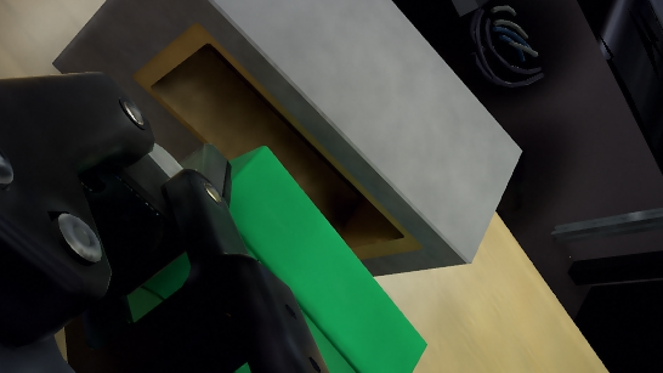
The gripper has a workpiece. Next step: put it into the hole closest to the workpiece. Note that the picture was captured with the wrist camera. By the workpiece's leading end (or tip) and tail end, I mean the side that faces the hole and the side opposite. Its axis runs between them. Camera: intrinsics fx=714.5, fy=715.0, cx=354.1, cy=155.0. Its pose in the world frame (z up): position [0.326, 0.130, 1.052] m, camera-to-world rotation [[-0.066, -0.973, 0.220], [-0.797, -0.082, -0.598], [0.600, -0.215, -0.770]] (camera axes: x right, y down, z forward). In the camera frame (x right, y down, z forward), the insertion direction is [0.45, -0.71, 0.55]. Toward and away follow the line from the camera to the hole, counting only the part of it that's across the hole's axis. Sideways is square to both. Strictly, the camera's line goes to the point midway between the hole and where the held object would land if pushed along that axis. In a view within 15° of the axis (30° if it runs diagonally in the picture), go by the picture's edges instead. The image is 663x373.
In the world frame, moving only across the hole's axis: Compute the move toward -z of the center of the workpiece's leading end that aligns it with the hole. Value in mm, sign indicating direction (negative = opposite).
-0.6

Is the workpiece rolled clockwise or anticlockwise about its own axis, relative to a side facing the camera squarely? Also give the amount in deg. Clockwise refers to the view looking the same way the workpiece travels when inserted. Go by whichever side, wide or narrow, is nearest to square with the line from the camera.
23 degrees clockwise

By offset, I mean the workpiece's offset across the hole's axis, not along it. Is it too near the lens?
No

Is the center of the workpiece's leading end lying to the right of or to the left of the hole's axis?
right

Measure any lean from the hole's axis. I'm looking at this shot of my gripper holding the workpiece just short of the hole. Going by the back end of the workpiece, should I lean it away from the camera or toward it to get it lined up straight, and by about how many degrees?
Away from the camera, 6°

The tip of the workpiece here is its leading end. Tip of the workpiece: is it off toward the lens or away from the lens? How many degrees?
Away from the lens, 6°

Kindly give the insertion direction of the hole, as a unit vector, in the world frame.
[0.78, -0.63, 0.00]

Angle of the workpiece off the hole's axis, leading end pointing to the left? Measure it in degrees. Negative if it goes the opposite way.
-5

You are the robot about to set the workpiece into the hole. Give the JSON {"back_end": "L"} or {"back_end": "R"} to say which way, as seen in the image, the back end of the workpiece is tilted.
{"back_end": "L"}

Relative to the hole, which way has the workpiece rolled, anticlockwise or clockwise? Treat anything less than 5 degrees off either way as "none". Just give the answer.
none

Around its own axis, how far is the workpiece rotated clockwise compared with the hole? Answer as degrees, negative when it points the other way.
1

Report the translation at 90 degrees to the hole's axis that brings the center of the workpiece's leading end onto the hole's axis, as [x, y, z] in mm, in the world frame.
[13.6, 17.0, 0.6]

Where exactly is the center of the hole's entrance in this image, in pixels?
(276, 161)

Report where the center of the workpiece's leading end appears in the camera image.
(310, 259)

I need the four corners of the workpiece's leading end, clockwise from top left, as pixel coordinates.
(195, 175), (265, 143), (429, 345), (346, 350)

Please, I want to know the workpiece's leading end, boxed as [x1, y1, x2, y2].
[195, 143, 429, 350]

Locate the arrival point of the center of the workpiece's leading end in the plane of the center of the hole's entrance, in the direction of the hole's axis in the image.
(335, 219)
